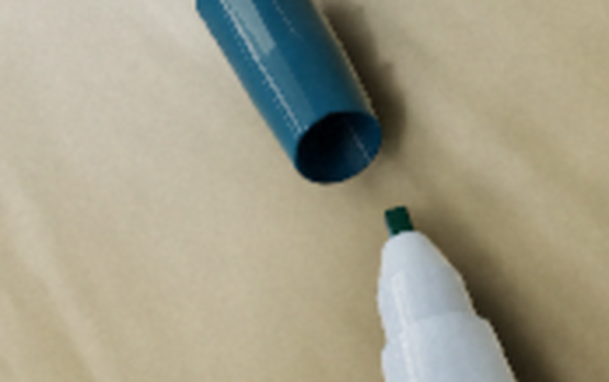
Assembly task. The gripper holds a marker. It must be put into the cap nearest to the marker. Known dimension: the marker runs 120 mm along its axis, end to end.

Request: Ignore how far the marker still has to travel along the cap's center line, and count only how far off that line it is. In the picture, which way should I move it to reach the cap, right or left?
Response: left

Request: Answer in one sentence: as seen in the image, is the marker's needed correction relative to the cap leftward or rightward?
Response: Its needed correction is leftward.

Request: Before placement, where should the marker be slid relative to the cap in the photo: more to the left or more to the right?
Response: It should be slid more to the left.

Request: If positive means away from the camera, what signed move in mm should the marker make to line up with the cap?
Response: -2.6 mm

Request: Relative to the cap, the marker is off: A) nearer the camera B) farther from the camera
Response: B

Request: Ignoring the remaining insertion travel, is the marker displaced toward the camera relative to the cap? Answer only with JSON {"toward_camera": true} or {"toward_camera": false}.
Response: {"toward_camera": false}

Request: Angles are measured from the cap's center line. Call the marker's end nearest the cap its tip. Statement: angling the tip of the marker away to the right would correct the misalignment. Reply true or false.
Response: false

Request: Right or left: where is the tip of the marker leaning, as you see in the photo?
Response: right

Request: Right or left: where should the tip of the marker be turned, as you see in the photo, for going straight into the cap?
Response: left
